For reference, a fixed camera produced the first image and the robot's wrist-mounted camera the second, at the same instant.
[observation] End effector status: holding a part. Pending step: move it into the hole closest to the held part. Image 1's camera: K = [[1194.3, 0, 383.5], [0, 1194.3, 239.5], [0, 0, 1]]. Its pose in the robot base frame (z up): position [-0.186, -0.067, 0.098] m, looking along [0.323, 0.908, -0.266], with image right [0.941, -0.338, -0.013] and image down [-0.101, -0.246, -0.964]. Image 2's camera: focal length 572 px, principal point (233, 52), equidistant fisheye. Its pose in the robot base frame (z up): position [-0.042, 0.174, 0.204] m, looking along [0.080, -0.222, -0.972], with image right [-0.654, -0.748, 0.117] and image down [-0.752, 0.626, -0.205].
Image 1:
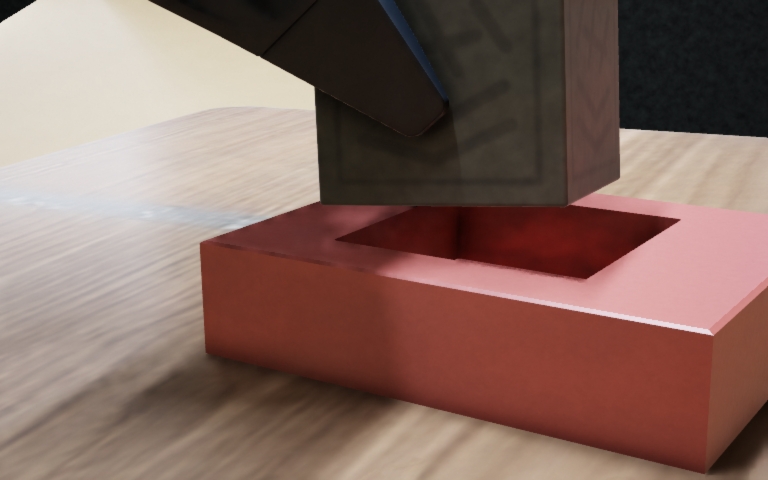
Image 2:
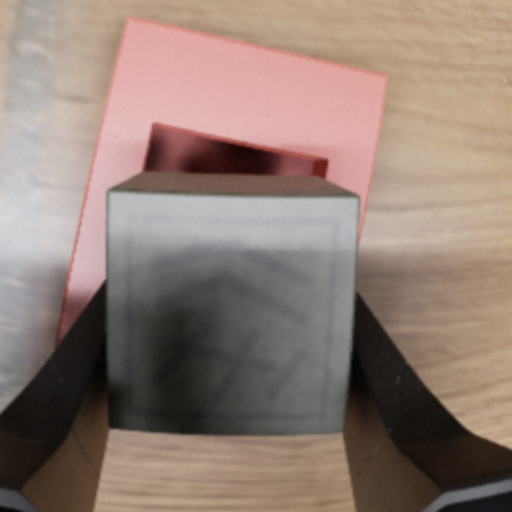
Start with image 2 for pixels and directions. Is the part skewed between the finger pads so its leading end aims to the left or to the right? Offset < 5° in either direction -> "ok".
ok
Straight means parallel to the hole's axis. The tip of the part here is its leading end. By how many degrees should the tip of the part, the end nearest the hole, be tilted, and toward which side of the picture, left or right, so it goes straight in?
6° to the left
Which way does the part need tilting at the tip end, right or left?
Left
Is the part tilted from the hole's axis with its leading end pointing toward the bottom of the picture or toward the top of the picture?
Up
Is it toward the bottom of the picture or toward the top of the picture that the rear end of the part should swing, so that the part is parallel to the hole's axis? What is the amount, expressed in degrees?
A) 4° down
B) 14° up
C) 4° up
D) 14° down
C
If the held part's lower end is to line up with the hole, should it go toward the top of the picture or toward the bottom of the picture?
Up
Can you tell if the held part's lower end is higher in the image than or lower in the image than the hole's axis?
Lower
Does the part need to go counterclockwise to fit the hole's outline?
No
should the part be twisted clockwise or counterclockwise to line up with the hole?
clockwise
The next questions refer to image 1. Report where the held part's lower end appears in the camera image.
(476, 192)
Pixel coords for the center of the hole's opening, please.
(511, 229)
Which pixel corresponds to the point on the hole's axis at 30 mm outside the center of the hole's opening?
(514, 99)
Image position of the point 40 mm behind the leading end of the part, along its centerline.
(471, 15)
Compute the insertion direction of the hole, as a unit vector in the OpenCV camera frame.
[0.01, 0.96, 0.27]
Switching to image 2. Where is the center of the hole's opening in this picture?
(222, 236)
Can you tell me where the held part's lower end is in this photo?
(227, 266)
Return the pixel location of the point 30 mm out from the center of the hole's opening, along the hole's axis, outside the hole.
(234, 249)
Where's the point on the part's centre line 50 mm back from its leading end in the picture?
(230, 321)
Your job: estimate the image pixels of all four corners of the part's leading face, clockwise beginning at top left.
(141, 170), (319, 175), (311, 352), (139, 348)
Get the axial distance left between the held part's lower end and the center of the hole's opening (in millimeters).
8.4 mm
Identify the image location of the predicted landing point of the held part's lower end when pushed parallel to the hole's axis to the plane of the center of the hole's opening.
(225, 262)
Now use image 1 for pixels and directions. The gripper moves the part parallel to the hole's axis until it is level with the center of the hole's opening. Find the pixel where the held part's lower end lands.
(476, 227)
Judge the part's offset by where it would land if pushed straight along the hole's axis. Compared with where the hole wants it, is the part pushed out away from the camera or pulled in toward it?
Pushed out
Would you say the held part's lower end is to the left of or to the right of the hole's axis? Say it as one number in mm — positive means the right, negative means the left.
-8.1
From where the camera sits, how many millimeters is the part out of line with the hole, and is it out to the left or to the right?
8.1 mm, to the left
